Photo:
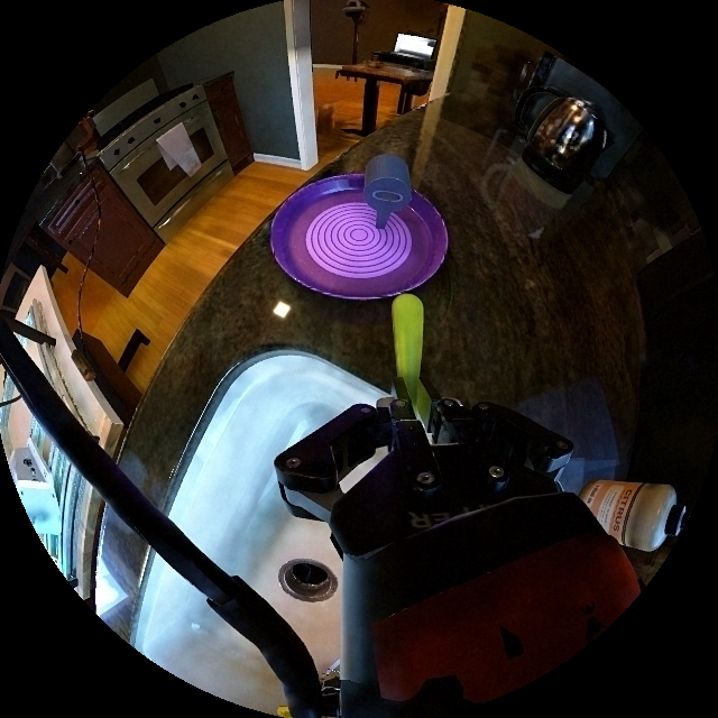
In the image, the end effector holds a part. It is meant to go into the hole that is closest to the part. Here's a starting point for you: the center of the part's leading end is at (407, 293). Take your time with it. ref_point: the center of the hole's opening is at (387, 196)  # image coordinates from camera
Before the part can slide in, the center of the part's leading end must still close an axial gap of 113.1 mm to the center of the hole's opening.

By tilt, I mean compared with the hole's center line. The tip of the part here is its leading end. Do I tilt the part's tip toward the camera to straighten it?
No.

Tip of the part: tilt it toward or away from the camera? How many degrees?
Away, 14°

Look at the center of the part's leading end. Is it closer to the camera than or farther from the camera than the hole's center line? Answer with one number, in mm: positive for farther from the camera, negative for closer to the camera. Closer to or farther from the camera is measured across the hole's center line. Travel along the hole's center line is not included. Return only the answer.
-0.1
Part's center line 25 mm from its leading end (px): (408, 327)
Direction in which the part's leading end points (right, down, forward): [0.01, -1.00, 0.03]
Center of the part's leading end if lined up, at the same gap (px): (388, 293)
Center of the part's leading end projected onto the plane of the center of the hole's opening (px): (401, 195)
